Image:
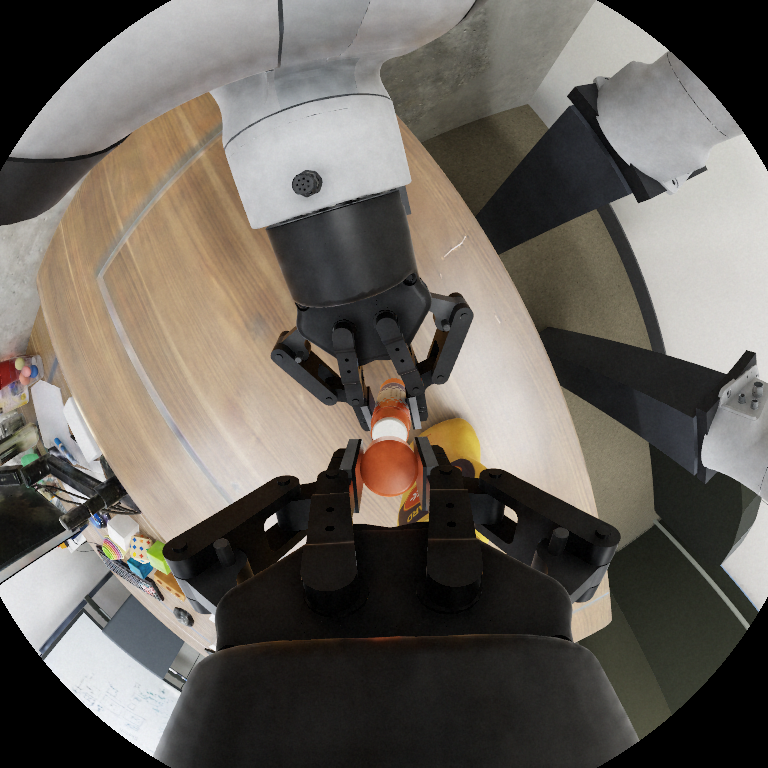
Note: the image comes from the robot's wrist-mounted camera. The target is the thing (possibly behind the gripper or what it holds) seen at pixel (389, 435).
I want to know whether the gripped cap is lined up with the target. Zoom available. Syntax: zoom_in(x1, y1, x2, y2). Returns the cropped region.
zoom_in(330, 390, 450, 510)
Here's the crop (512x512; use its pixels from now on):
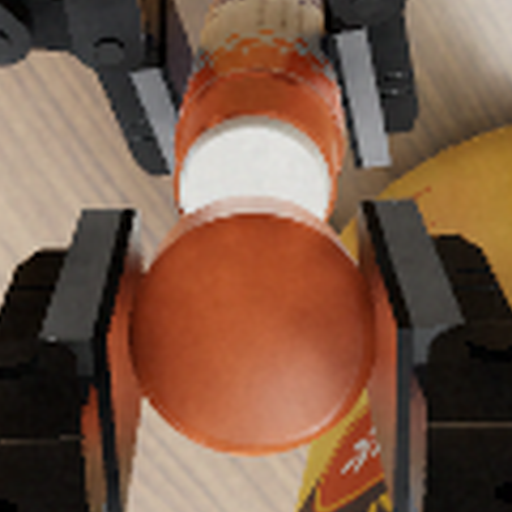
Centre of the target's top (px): (253, 192)
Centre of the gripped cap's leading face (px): (251, 302)
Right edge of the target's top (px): (329, 201)
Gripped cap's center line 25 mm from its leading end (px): (253, 340)
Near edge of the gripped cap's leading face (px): (263, 195)
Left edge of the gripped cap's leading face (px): (143, 288)
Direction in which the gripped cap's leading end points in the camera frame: [0.01, 0.09, 1.00]
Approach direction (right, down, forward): [0.07, -0.26, 0.96]
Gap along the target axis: 33.0 mm
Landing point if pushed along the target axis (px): (263, 193)
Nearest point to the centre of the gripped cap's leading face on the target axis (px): (238, 301)
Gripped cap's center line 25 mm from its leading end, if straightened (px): (238, 413)
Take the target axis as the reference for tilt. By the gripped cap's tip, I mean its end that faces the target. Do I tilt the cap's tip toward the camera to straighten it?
Yes.
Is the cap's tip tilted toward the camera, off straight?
No.
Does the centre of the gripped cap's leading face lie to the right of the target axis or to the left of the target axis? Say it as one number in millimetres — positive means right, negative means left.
1.6
